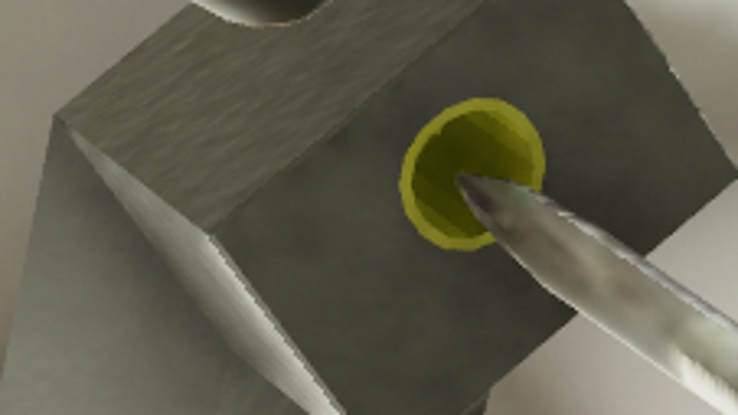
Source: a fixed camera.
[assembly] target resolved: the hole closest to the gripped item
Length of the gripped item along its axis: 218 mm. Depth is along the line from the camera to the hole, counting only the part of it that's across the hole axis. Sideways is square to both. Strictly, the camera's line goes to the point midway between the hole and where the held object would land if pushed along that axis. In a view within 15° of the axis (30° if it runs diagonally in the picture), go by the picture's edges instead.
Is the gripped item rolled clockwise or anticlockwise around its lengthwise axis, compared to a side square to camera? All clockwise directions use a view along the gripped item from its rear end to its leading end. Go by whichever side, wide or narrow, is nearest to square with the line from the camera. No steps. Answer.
Clockwise
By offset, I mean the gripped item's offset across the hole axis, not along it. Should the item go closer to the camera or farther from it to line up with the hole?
Farther
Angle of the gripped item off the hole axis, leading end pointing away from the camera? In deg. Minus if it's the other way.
-6
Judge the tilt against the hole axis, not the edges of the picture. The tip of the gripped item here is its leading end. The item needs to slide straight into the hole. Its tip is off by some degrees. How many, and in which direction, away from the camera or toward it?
6 degrees, toward the camera.
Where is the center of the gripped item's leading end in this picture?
[457, 177]
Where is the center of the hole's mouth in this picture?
[473, 174]
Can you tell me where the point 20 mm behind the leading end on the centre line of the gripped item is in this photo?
[605, 280]
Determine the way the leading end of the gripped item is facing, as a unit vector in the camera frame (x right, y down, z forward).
[-0.60, -0.38, 0.70]
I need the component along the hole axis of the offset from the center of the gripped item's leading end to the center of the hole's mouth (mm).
2
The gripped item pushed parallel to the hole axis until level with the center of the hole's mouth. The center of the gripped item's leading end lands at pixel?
[445, 168]
